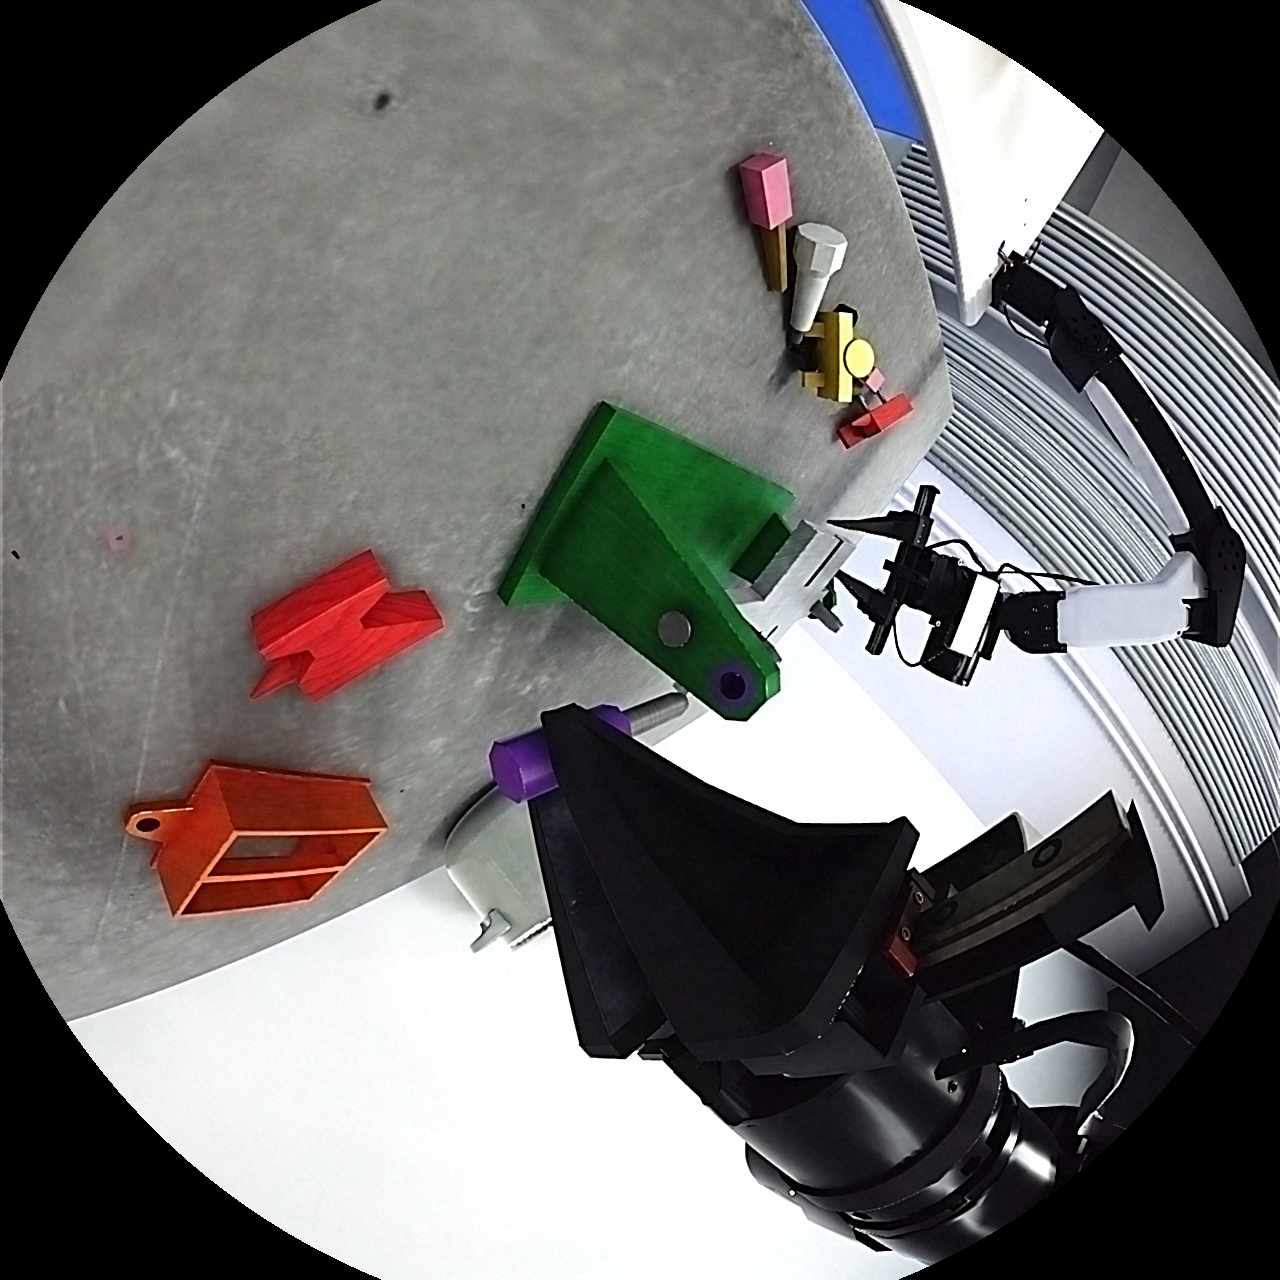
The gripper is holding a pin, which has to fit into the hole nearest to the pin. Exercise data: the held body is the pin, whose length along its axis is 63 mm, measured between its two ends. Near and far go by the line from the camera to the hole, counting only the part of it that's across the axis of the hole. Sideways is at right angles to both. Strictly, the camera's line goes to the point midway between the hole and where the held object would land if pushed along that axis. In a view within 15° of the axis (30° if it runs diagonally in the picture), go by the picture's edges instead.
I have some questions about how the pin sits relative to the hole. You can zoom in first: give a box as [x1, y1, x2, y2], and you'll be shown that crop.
[620, 570, 820, 770]
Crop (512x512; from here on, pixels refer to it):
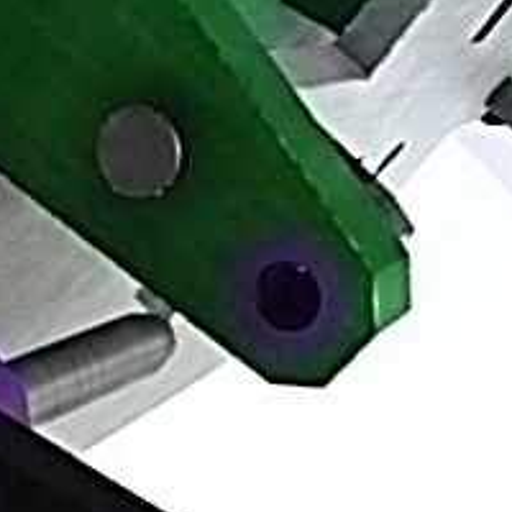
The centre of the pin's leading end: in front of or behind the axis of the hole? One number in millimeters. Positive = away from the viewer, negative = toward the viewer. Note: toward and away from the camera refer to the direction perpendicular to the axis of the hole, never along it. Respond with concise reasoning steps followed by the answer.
Leading end at [158, 336], hole at [287, 296]
Gap along the axis ≈ 31.4 mm
Pushed straight in, it lands at [270, 284]
Its miss has a component of 10.3 px away from the viewer
Scale that way ≈ 6.23 px/mm
Offset = 10.3 / 6.23 = 1.7 mm
=> +1.7
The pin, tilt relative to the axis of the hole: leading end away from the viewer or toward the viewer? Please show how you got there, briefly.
If it were straight, the pin would be seen about 34° from end-on
It's seen about 42° from end-on
Its rear end leans 42 - 34 = 8° away from the viewer, so its leading end points toward the viewer
=> toward
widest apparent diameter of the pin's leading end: 55 px
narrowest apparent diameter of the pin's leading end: 41 px
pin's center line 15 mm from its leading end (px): [74, 372]
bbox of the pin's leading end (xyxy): [136, 310, 180, 363]
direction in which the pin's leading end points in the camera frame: [0.68, -0.17, 0.71]
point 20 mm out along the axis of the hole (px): [222, 329]
